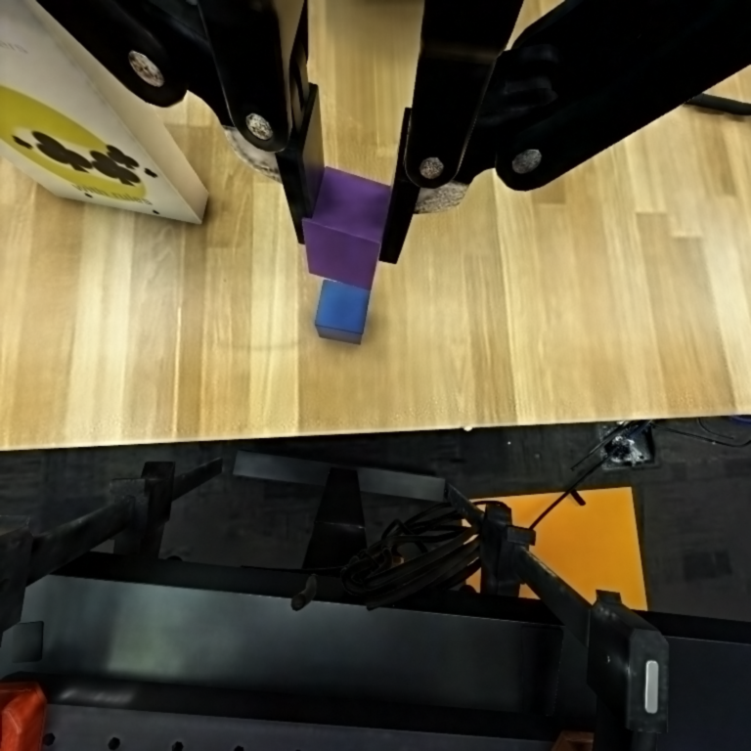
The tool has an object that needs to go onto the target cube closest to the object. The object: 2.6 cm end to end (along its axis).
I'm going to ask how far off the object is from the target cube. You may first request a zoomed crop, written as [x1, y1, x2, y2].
[260, 170, 450, 360]
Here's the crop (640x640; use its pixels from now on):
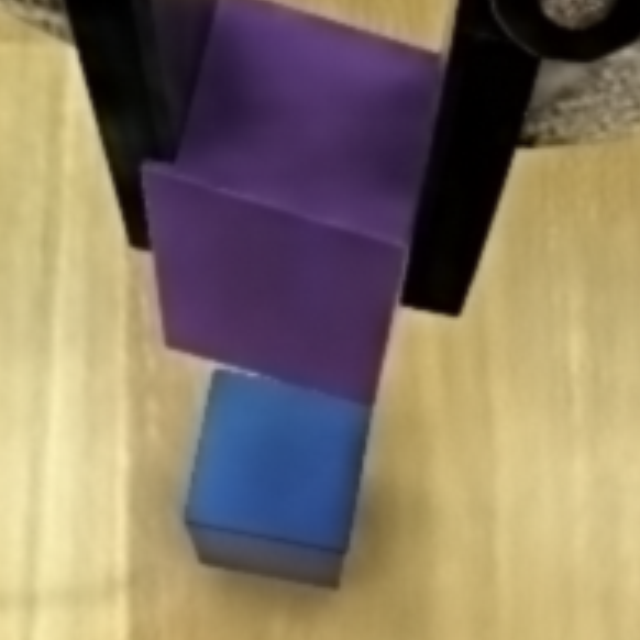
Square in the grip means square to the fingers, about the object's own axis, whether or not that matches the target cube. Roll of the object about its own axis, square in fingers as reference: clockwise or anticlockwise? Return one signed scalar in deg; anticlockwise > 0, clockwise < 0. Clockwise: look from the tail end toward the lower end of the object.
-6
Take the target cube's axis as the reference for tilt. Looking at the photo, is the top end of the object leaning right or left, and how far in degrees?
Right, 2°
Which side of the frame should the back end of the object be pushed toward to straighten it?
Left
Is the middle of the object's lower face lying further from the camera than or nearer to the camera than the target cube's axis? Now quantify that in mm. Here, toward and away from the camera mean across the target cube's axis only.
8.3 mm further
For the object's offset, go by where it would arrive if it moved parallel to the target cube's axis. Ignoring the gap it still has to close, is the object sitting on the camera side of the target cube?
No
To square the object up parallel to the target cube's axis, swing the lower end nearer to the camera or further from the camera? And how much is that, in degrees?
12 degrees further
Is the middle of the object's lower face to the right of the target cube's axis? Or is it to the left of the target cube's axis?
right
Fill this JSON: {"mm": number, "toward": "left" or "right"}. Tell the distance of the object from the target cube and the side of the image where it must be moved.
{"mm": 2.5, "toward": "left"}
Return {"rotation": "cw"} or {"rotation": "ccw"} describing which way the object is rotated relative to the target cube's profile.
{"rotation": "cw"}
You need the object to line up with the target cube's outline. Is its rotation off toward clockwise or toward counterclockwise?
It's off toward clockwise.
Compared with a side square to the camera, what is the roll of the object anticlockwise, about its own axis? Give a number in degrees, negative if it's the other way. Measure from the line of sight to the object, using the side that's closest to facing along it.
-12
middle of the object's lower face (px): (297, 296)
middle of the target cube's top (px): (280, 459)
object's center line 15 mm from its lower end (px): (304, 196)
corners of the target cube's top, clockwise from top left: (212, 364), (375, 398), (347, 554), (180, 522)
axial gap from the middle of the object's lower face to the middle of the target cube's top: 32.5 mm
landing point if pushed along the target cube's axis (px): (296, 408)
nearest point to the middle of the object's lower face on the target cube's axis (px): (277, 360)
